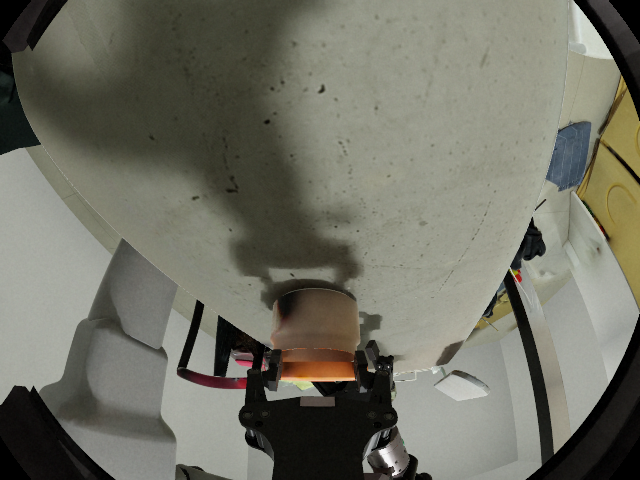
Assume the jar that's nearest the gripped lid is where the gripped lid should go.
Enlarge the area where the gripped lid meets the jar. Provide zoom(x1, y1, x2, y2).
zoom(230, 280, 390, 440)
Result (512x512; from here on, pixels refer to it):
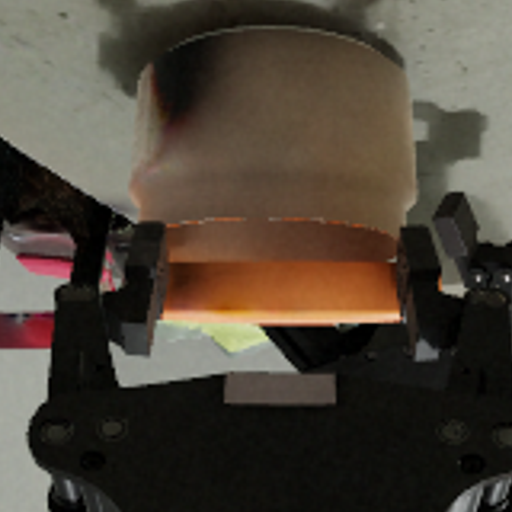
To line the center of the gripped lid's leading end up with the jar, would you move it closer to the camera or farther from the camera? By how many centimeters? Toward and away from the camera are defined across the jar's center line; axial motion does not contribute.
Can't tell exactly from this view: somewhere between 0.60 cm farther and 2.50 cm farther. A closer look or another angle would help.
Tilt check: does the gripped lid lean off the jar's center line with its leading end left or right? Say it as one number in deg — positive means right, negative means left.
0
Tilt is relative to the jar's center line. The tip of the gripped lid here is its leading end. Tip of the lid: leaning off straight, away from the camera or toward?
Toward
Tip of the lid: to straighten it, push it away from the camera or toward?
Away
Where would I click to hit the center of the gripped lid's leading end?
[285, 275]
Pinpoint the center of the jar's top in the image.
[271, 251]
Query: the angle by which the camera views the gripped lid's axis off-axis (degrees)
86
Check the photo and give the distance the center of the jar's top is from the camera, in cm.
26.4 cm
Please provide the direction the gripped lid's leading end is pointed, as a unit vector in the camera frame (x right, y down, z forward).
[0.00, -0.84, 0.54]
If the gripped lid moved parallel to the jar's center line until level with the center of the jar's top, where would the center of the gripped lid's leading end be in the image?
[285, 242]
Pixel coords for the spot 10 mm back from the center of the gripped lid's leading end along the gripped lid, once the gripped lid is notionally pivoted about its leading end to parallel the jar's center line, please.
[284, 307]
